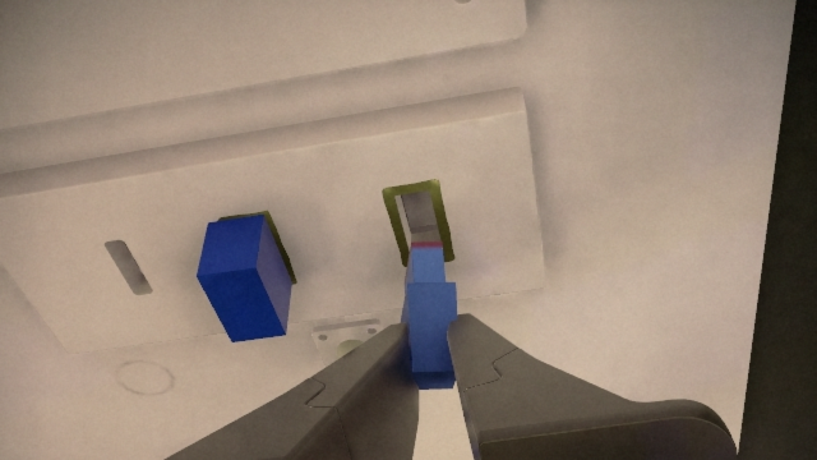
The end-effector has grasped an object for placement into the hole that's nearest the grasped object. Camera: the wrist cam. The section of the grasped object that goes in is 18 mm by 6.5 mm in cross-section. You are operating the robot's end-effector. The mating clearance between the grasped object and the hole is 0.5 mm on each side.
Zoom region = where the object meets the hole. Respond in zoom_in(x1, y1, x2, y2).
zoom_in(310, 130, 590, 410)
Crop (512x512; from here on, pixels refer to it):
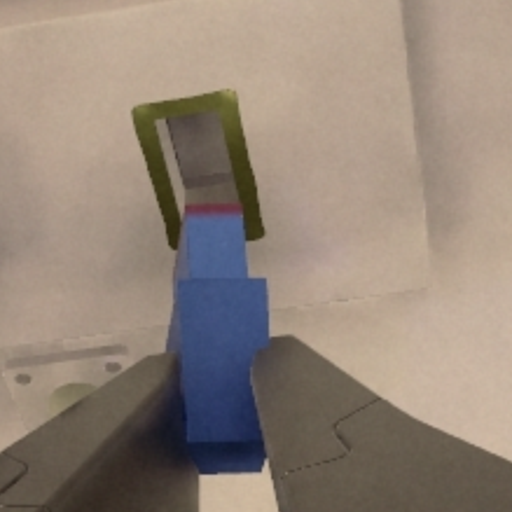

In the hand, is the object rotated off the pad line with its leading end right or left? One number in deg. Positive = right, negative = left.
0.0

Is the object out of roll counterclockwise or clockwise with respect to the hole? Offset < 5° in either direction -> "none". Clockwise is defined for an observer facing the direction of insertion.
clockwise

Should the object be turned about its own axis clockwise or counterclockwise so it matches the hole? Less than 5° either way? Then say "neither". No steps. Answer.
counterclockwise

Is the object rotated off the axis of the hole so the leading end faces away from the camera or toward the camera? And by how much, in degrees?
toward, 15.9°

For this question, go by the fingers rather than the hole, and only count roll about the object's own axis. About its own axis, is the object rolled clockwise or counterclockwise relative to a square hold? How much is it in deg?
clockwise, 15.8°

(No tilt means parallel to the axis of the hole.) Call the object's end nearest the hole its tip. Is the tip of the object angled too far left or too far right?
Too far left

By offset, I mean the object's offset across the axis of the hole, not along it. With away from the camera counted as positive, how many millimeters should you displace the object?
-6 mm

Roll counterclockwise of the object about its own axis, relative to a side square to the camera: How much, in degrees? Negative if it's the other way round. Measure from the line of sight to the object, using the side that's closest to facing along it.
-8.4

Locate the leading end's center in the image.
(205, 243)

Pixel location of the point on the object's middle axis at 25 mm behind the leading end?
(223, 448)

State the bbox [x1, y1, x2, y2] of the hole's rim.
[152, 109, 246, 239]

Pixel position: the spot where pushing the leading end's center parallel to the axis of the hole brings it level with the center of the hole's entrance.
(203, 212)

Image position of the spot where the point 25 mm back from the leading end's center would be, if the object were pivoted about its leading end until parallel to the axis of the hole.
(211, 416)
